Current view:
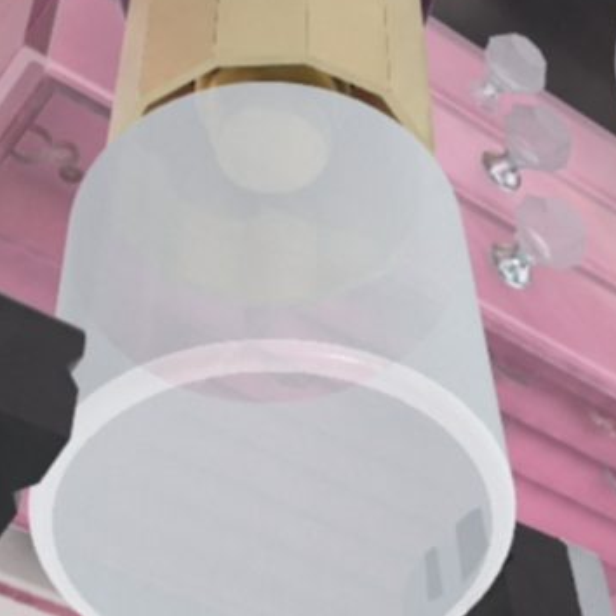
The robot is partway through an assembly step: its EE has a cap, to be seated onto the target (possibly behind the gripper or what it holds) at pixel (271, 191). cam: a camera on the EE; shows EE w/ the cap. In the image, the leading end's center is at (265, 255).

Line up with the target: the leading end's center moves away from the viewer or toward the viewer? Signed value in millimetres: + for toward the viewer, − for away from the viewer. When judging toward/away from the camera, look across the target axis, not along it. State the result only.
0
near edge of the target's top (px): (275, 51)
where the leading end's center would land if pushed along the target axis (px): (267, 193)
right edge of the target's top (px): (439, 196)

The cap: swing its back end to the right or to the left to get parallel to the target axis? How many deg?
1 degree left
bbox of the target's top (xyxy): [104, 53, 435, 307]
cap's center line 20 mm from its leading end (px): (265, 361)
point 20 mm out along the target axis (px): (267, 300)
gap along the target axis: 12 mm

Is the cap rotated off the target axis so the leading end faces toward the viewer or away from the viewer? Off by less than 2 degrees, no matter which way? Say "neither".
away

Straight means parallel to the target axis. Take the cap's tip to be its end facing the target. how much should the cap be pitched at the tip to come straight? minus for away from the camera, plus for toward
+7°
